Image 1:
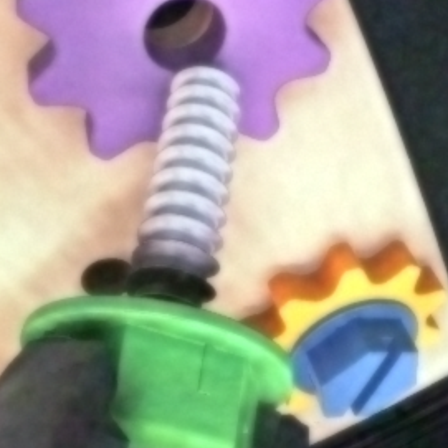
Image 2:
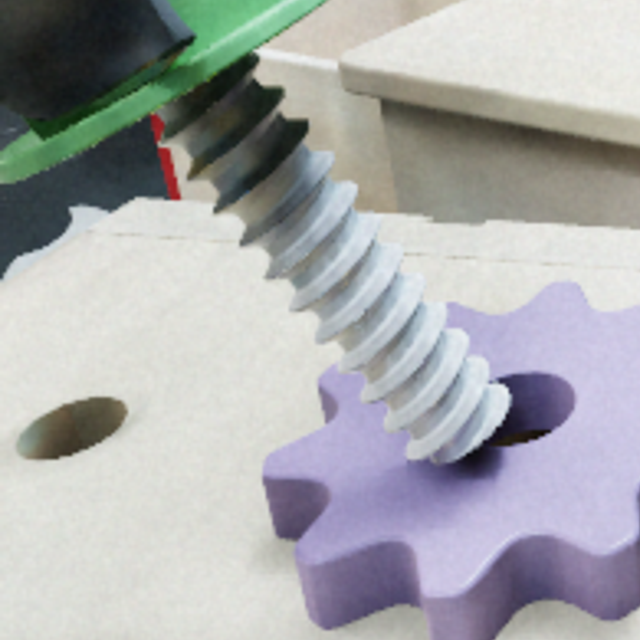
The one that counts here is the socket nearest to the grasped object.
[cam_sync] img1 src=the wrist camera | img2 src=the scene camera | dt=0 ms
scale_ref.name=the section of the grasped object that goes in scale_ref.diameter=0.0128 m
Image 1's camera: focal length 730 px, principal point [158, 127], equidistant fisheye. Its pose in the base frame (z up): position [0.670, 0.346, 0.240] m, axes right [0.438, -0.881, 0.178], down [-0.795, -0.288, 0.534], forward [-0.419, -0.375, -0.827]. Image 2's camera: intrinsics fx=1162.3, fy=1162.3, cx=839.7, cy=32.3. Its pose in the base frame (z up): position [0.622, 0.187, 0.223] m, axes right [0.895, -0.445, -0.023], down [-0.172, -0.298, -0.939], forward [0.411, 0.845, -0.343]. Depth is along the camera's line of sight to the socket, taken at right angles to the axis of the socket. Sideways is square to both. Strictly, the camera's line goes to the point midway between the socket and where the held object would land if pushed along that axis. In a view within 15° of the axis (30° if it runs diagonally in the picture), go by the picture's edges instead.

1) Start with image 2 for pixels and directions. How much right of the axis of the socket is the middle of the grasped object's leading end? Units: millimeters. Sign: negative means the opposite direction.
-5
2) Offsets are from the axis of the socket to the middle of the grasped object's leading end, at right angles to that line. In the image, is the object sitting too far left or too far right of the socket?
Left
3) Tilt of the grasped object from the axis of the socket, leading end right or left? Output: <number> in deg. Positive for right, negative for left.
24
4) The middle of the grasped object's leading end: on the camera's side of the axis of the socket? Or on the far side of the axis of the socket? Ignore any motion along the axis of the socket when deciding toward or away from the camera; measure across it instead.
Camera's side
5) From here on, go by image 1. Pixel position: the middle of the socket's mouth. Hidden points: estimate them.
[185, 34]
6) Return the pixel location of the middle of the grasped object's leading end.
[205, 88]
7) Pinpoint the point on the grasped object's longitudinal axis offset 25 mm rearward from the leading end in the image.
[181, 216]
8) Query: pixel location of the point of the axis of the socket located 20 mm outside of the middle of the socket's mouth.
[216, 97]
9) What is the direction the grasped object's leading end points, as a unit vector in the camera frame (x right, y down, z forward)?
[0.17, -0.74, 0.65]
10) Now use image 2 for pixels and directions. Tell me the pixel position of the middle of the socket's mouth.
[517, 406]
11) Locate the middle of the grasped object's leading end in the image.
[468, 426]
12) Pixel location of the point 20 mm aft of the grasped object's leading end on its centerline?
[358, 284]
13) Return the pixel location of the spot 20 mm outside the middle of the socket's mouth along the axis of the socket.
[495, 254]
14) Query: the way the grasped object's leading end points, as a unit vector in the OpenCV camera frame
[0.45, 0.83, 0.32]
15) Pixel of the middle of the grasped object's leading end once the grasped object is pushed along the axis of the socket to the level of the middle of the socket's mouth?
[472, 454]
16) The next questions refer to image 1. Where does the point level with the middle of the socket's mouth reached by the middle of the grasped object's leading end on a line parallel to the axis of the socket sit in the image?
[200, 77]
